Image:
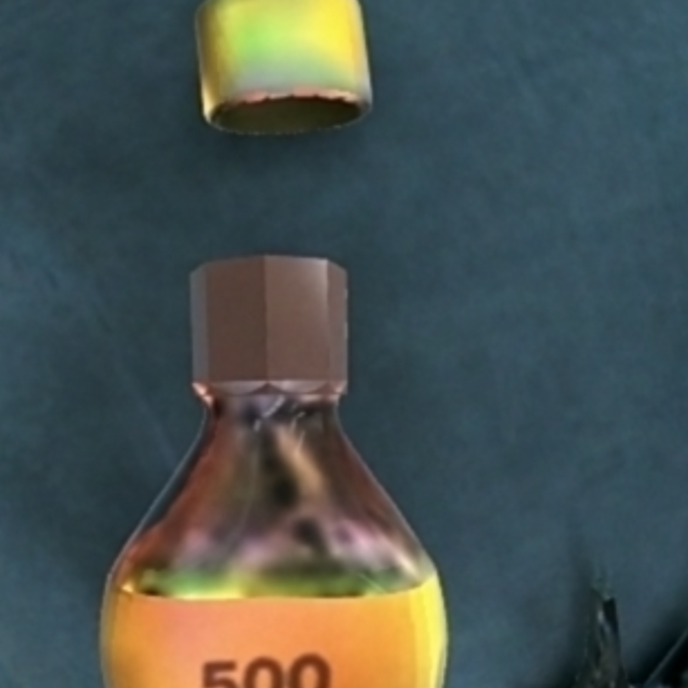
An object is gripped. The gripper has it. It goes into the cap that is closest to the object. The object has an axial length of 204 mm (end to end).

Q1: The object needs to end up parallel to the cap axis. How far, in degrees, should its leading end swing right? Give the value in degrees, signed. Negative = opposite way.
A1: -3
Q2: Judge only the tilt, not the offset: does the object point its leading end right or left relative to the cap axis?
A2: right
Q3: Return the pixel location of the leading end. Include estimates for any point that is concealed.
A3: (267, 270)
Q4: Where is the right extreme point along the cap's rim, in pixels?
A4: (362, 113)
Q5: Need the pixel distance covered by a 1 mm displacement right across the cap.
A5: 5.1
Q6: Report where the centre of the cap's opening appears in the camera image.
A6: (289, 116)
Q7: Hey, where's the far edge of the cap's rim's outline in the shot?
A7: (289, 132)
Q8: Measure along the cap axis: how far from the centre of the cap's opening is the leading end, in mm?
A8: 34.0 mm
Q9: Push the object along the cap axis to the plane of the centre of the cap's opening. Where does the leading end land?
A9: (250, 96)
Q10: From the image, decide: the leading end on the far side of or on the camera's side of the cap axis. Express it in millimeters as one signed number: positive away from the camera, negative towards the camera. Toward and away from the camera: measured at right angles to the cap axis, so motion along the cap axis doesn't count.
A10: -15.9
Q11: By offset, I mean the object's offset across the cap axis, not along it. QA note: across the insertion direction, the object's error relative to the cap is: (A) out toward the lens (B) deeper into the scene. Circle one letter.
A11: A
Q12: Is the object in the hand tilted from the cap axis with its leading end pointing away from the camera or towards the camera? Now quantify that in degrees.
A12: away, 9°
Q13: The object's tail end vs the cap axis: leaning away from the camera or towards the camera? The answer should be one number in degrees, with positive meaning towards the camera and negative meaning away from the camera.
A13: 9
